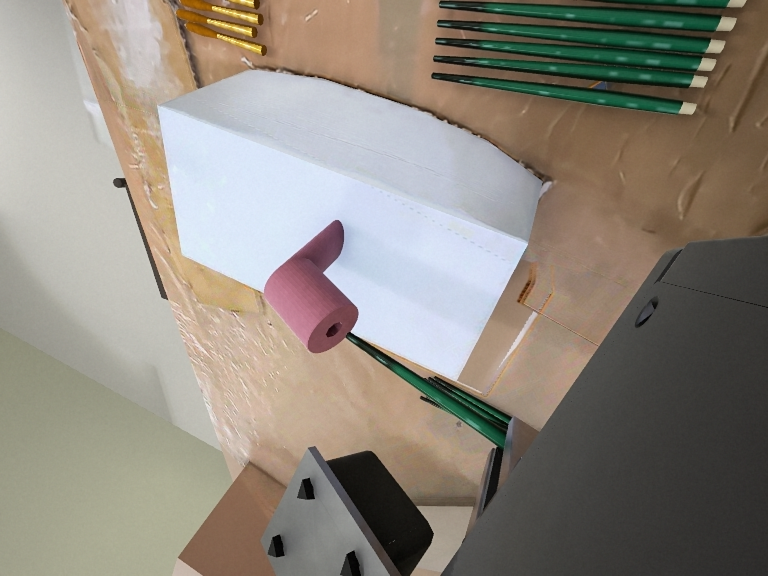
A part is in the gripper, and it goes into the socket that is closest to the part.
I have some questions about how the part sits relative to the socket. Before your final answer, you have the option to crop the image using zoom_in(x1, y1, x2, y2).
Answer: zoom_in(320, 300, 420, 400)
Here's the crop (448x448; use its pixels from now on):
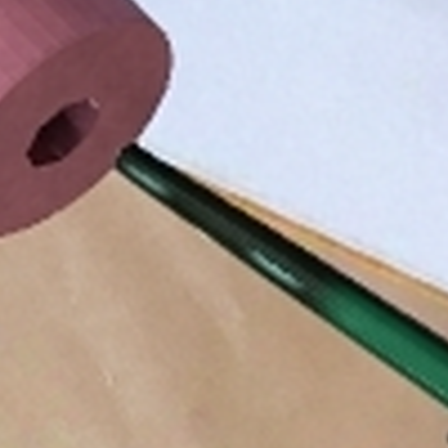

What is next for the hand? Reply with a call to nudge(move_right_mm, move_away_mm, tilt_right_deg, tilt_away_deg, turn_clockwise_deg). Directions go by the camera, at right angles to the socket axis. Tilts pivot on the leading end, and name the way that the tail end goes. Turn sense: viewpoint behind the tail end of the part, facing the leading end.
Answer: nudge(-2.7, -2.3, -12, -6, 0)

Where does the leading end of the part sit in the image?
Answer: [117, 151]

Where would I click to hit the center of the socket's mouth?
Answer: [63, 133]

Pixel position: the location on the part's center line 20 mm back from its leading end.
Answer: [279, 261]

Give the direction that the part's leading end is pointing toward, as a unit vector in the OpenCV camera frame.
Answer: [-0.82, -0.49, 0.30]

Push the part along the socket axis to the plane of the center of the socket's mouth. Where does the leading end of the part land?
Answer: [89, 122]
